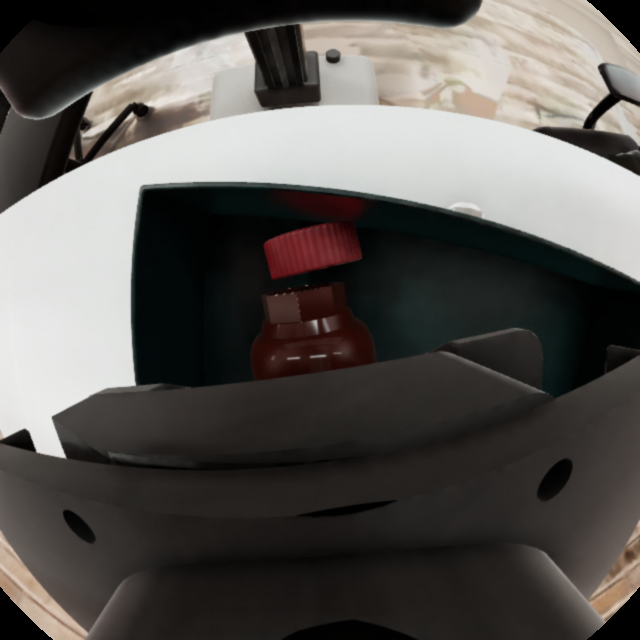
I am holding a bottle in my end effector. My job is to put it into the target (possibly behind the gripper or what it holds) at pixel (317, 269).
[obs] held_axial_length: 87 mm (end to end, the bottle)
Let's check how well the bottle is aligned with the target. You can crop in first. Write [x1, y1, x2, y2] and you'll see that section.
[160, 190, 420, 450]
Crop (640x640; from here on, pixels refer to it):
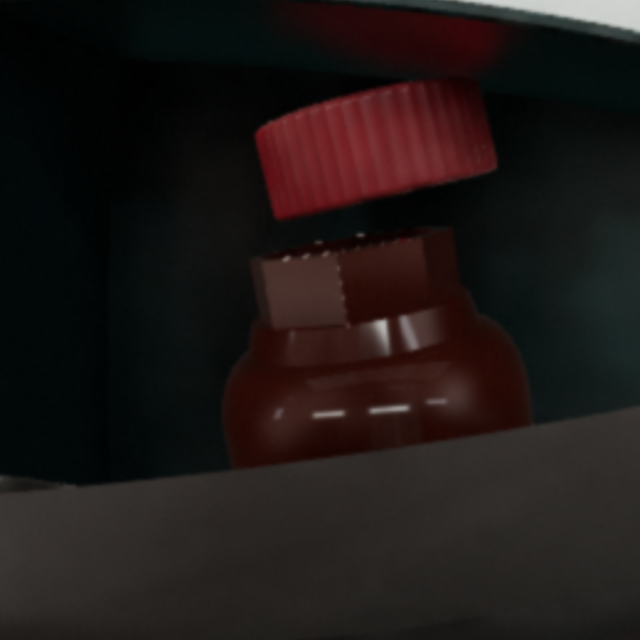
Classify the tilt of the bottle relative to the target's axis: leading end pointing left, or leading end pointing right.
Right
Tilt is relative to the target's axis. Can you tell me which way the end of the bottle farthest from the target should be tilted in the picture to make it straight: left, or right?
Right
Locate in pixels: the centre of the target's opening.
(387,194)
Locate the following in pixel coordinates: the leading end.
(348,241)
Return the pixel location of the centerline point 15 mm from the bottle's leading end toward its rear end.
(365,345)
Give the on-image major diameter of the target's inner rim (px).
200
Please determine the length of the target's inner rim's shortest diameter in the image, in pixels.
3
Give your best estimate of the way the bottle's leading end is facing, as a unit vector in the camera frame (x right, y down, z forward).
[-0.15, -0.97, -0.18]
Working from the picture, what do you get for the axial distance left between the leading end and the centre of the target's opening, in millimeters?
5.0
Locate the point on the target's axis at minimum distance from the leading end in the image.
(395,227)
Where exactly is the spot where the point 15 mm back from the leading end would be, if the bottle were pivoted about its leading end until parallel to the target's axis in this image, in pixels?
(374,343)
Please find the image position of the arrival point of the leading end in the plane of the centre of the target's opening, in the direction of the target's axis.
(340,207)
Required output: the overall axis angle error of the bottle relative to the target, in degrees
5
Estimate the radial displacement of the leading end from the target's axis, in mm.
10.7
